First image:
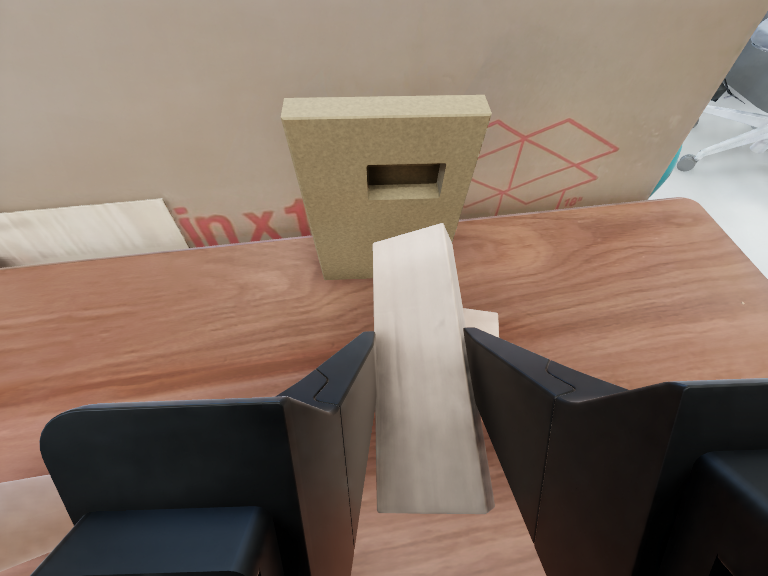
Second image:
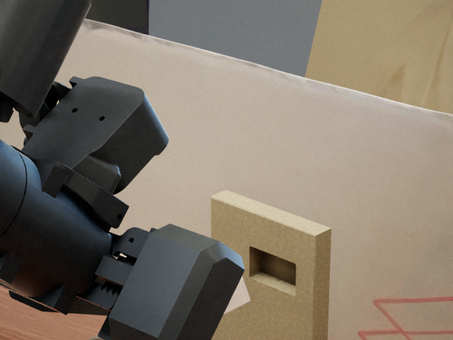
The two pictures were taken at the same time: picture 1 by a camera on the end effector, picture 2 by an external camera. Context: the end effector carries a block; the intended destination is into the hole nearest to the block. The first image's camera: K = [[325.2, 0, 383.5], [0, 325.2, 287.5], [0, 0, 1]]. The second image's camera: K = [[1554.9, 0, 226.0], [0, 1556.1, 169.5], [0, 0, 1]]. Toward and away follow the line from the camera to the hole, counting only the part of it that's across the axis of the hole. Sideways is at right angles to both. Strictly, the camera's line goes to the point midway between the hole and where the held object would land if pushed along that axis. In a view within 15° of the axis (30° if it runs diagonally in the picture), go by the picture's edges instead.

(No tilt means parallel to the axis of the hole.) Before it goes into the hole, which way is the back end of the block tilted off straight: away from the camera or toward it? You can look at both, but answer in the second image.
The back end is tilted 2.2° away from the camera.
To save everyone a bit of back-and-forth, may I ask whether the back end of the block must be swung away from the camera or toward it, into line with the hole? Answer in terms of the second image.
Toward
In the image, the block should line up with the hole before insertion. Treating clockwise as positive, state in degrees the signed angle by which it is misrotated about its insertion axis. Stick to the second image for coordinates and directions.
-24.5°
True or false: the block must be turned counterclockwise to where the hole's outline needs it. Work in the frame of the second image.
False
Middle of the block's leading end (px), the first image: (412, 242)
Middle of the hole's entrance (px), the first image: (405, 182)
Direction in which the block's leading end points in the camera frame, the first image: [-0.03, -0.87, 0.49]
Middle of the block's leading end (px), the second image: (230, 290)
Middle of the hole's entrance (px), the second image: (272, 270)
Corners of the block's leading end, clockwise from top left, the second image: (209, 280), (243, 276), (251, 301), (217, 305)
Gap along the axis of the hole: 35 mm
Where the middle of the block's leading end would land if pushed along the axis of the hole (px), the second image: (271, 270)
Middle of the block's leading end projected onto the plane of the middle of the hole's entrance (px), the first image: (404, 182)
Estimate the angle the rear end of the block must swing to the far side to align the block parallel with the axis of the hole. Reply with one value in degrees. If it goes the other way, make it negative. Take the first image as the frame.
-1.4
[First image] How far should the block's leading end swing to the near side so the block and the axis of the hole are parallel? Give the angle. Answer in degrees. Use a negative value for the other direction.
-1.4
